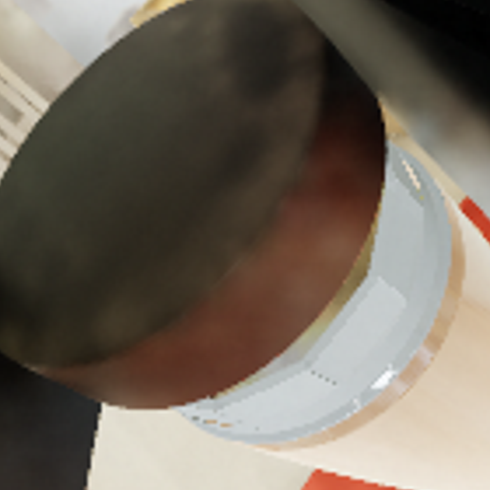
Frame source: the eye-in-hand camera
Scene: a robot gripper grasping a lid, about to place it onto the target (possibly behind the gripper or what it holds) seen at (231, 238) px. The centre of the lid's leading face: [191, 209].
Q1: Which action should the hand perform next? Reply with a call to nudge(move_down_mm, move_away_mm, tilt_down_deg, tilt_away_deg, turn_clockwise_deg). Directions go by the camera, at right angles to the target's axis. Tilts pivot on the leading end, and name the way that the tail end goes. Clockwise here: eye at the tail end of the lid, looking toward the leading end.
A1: nudge(-0.1, -0.4, 0, 1, 0)
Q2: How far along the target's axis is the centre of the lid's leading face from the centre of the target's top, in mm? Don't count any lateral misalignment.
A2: 7.3 mm
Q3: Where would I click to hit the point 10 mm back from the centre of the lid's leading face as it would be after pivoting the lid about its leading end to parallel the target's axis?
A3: [133, 163]
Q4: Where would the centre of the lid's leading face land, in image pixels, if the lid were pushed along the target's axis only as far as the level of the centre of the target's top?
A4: [229, 237]
